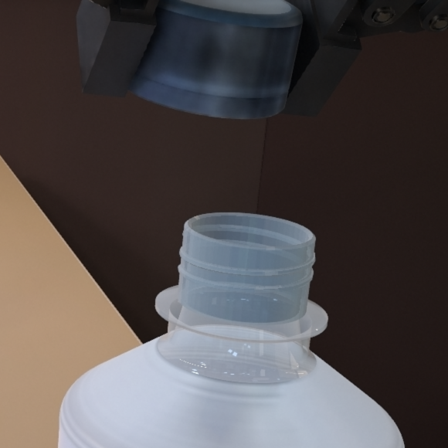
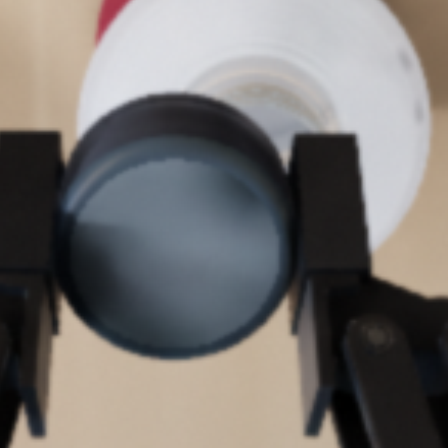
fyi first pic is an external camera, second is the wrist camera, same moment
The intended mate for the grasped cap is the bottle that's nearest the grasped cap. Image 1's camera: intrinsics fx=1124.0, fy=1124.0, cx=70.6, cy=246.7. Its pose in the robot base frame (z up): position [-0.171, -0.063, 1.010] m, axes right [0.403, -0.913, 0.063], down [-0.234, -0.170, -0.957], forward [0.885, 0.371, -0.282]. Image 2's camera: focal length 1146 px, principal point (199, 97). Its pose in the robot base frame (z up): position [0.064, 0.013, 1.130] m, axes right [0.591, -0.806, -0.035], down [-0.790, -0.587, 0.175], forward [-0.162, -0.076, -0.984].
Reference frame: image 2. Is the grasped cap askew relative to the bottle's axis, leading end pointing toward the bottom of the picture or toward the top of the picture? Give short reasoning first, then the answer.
Leading end at (175, 198)
10 mm back along its center line: (175, 229)
If it were straight, that would be at (170, 219)
The difference has a component of 10.8 px toward the bottom of the picture
At about 7.59 px/mm, that's 10.8 / 7.59 = 1.4 mm
Its back end leans asin(1.4 / 10) = 8° that way, so its leading end points toward the top of the picture
So: up
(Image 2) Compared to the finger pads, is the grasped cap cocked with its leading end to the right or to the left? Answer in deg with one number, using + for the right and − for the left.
0
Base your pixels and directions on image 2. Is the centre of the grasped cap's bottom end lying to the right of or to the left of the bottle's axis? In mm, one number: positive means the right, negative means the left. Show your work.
Leading end at (175, 198), bottle at (256, 175)
Gap along the axis ≈ 25.0 mm
Pushed straight on, it lands at (184, 156)
Its miss has a component of 72.4 px to the left
Scale that way ≈ 6.4 px/mm
Offset = 72.4 / 6.4 = 11.3 mm
So: -11.3
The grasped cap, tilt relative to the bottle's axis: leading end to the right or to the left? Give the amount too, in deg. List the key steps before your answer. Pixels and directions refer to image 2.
Leading end at (175, 198)
10 mm back along its center line: (175, 229)
If it were straight, that would be at (170, 219)
The difference has a component of 4.3 px to the right
At about 7.9 px/mm, that's 4.3 / 7.9 = 0.5 mm
Its back end leans asin(0.5 / 10) = 3° that way, so its leading end points to the left
So: left, 3°
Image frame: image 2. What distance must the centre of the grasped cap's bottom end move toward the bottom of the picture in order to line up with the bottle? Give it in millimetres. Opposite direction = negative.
2.9
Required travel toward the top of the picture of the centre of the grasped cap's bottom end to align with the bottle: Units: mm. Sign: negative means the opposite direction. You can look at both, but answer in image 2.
-2.9
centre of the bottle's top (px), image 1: (249, 228)
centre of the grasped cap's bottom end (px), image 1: (200, 92)
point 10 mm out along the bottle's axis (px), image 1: (255, 176)
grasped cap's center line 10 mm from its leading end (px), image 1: (211, 38)
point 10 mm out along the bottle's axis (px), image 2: (257, 191)
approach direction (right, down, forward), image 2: [0.04, -0.18, 0.98]
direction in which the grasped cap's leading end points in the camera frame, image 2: [-0.02, -0.31, 0.95]
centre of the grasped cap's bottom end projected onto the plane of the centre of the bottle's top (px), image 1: (187, 224)
